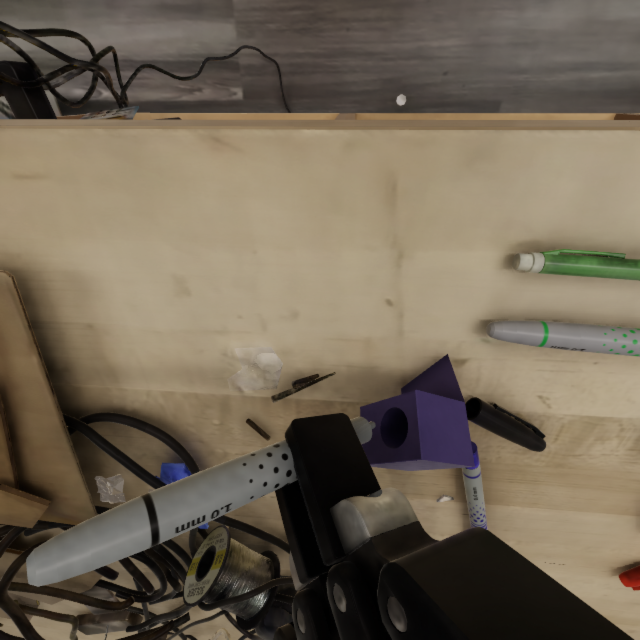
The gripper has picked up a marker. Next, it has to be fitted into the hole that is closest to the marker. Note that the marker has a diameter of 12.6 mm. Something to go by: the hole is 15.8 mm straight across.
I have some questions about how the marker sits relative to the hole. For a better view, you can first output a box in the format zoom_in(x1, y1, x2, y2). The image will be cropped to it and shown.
zoom_in(330, 380, 430, 480)
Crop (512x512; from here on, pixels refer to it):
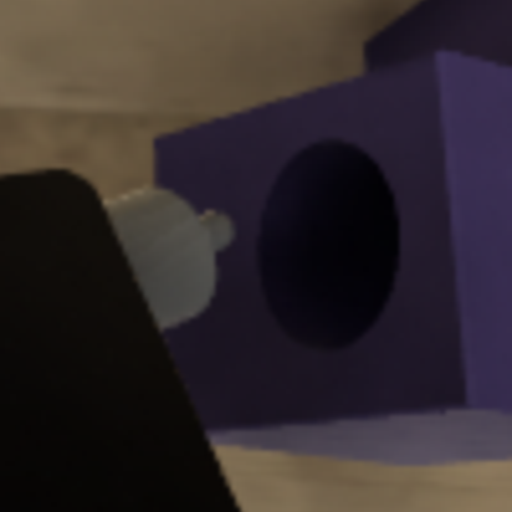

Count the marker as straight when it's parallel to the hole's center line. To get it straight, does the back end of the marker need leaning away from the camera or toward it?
Away from the camera

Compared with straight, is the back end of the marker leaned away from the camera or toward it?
Toward the camera
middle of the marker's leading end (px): [227, 226]
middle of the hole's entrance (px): [325, 243]
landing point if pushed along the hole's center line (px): [314, 242]

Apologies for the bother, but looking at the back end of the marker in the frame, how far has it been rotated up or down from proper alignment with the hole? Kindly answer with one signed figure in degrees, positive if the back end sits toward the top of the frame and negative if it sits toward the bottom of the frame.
-23°

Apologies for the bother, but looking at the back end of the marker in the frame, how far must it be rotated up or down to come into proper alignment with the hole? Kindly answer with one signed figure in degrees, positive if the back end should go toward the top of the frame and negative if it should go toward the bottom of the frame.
+23°
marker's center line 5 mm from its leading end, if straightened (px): [175, 216]
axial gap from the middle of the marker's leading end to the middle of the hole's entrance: 8.7 mm
